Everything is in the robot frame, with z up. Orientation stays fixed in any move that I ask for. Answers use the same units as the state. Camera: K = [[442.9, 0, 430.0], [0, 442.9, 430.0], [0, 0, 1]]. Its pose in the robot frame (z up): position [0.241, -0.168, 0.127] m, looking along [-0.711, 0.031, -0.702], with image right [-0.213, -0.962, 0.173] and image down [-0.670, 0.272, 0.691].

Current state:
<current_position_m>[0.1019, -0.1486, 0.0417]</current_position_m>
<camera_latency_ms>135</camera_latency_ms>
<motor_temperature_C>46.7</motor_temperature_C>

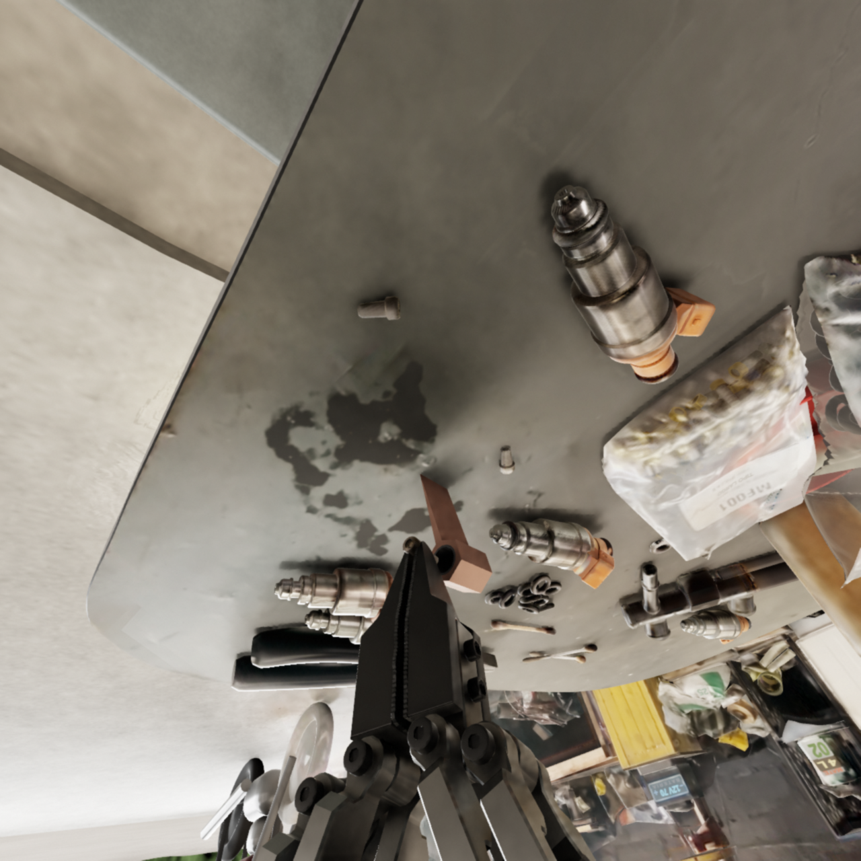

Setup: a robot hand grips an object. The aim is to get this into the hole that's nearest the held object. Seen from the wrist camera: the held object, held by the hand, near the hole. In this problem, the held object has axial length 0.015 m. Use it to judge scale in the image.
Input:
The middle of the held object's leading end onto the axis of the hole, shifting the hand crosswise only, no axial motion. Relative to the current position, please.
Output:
[0.0009, -0.0016, -0.0006]
